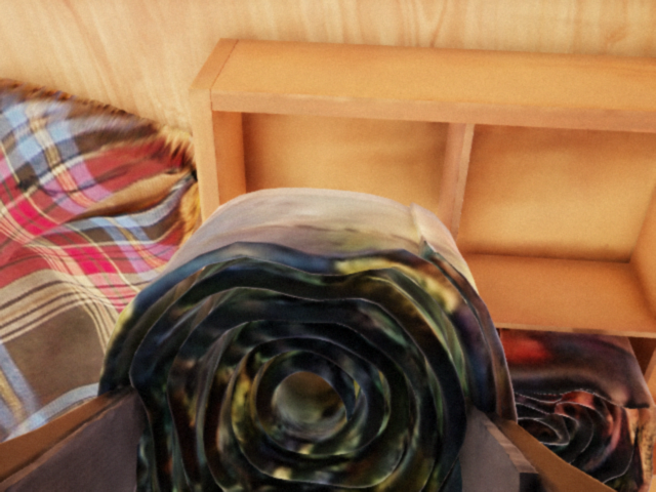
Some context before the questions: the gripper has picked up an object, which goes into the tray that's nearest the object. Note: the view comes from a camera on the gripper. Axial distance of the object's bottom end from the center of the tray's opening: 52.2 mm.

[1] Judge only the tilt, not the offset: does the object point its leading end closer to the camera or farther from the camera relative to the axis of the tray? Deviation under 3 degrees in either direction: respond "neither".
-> Farther
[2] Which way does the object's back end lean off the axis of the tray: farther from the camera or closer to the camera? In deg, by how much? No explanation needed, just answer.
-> Closer, 19 degrees
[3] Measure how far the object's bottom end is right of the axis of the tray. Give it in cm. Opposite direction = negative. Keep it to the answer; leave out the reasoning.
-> 0.04
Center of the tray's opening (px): (334, 223)
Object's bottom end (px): (323, 323)
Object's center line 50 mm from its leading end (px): (310, 412)
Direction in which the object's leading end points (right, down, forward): [0.05, -0.28, 0.96]
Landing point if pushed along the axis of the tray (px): (336, 223)
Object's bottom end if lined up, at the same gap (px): (321, 323)
